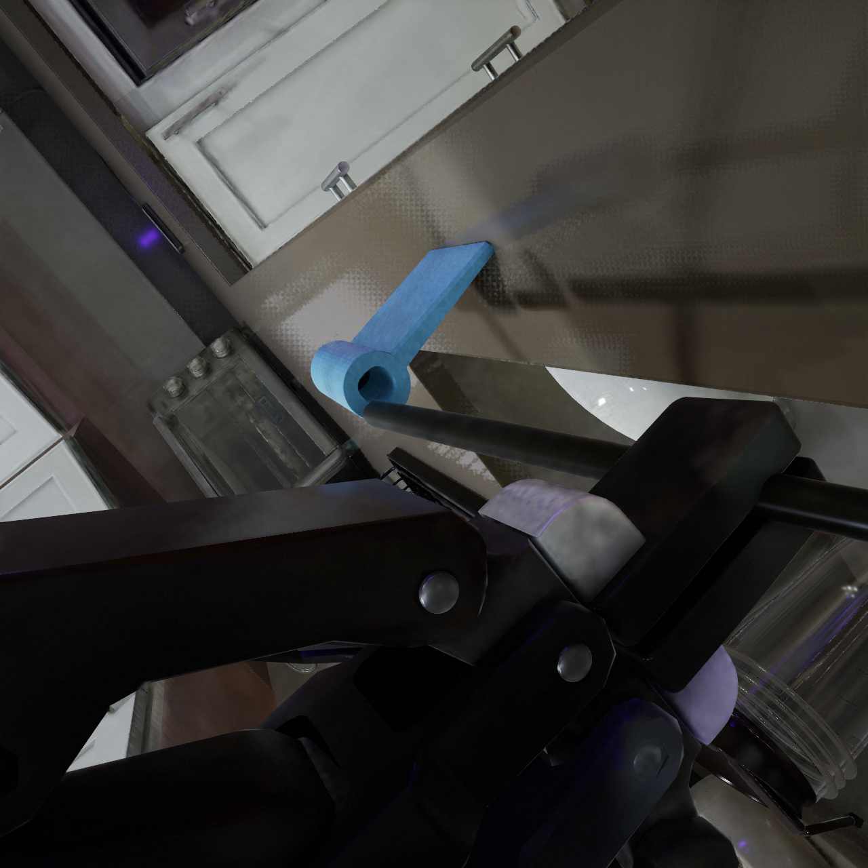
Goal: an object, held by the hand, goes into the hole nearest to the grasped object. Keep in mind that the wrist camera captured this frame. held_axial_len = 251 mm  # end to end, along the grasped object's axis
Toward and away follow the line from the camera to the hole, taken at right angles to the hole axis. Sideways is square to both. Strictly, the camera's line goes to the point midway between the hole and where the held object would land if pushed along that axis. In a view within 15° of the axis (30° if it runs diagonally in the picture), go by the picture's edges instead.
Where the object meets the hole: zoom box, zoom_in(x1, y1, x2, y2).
zoom_in(320, 340, 450, 470)
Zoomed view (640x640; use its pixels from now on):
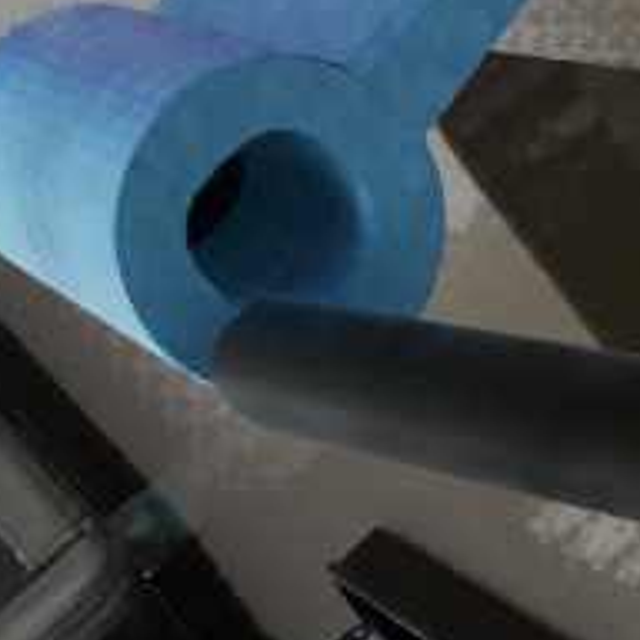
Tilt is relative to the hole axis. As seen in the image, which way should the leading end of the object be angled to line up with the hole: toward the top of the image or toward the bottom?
top
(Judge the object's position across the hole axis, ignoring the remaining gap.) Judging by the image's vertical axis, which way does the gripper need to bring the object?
Up
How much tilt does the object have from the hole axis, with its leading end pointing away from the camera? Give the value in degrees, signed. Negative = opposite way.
-2
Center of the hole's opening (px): x=282, y=228
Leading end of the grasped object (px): x=265, y=361
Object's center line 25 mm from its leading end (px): x=402, y=389
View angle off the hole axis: 15 deg
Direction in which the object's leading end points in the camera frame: [-0.39, -0.09, 0.92]
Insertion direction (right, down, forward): [-0.31, -0.16, 0.94]
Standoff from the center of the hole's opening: 9 mm
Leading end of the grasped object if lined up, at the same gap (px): x=315, y=243
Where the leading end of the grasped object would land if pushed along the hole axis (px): x=234, y=343
